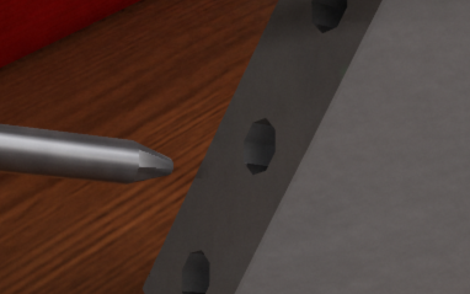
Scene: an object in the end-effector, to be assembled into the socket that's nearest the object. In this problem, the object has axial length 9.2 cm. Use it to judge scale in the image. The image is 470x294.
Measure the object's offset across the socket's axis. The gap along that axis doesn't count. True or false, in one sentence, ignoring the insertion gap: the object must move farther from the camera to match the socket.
False, it must not move farther from the camera.

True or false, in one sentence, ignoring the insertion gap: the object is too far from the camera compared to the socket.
True, it is too far from the camera.

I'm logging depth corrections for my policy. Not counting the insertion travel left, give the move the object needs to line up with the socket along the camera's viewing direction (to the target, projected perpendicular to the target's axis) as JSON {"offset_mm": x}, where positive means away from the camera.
{"offset_mm": -5.3}

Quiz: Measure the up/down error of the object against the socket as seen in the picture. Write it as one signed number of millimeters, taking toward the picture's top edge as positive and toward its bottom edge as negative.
-5.5 mm

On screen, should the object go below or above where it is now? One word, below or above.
above
